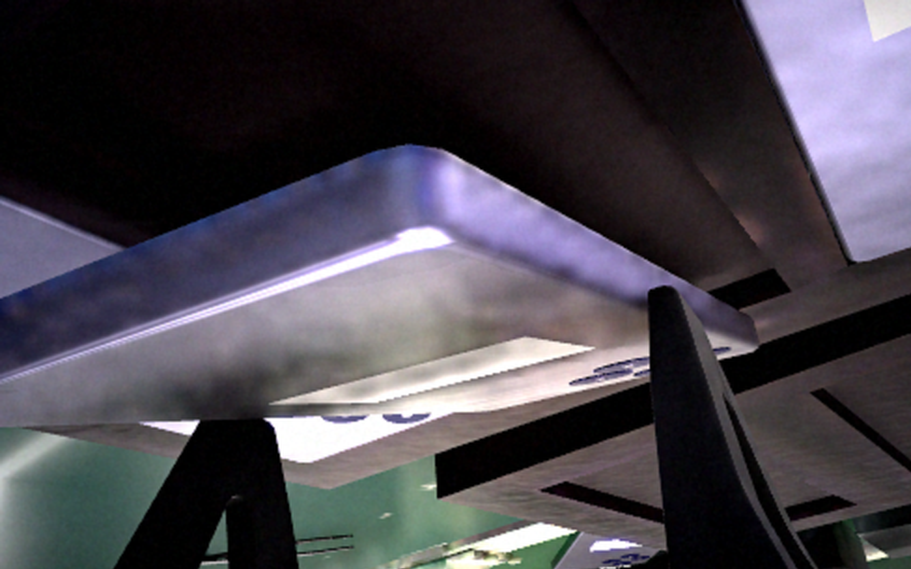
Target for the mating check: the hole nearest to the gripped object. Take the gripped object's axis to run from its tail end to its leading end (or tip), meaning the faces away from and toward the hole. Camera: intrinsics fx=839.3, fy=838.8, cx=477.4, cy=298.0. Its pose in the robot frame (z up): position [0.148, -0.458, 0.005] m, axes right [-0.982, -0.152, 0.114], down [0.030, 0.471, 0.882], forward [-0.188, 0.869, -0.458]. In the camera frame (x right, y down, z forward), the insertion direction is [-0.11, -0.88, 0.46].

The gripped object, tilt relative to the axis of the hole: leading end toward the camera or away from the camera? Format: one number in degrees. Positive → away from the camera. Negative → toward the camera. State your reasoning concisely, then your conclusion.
If it were straight, the gripped object would be seen about 65° from end-on
It's seen about 80° from end-on
Its tail end leans 80 - 65 = 15° away from the camera, so its leading end points toward the camera
Answer: -15
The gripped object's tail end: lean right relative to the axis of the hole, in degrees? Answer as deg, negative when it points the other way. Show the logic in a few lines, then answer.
Leading end at (468, 328)
10 mm back along its center line: (478, 384)
If it were straight, that would be at (474, 381)
The difference has a component of 3.2 px right
At about 5.83 px/mm, that's 3.2 / 5.83 = 0.5 mm
Its tail end leans asin(0.5 / 10) = 3° that way, so its leading end points left
Answer: 3
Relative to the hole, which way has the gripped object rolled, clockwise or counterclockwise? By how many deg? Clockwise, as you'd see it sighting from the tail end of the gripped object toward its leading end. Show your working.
Across its leading end, its midline runs from (299, 375) to (677, 271)
Matched to the hole, that would run from (308, 375) to (672, 269)
So it's rolled about 4° clockwise
Answer: 4° clockwise
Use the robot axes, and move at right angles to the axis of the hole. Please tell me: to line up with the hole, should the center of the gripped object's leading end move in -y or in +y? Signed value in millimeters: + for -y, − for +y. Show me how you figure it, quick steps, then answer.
Move right ≈ 6.8 mm, along [-0.98, -0.22, 0.00]
Move away from the camera ≈ 4.7 mm, along [-0.22, 0.98, 0.00]
y: 6.8 × -0.22 + 4.7 × 0.98 = 3.1 mm
Answer: -3.1
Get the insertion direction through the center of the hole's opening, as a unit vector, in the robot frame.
[0.00, 0.00, -1.00]
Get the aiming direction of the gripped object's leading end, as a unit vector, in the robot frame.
[0.11, -0.25, -0.96]
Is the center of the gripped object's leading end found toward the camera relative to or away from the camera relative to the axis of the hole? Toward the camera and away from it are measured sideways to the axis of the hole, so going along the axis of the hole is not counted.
toward
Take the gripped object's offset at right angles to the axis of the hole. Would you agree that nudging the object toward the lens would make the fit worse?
Yes
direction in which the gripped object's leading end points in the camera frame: [-0.18, -0.96, 0.20]
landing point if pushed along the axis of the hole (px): (453, 209)
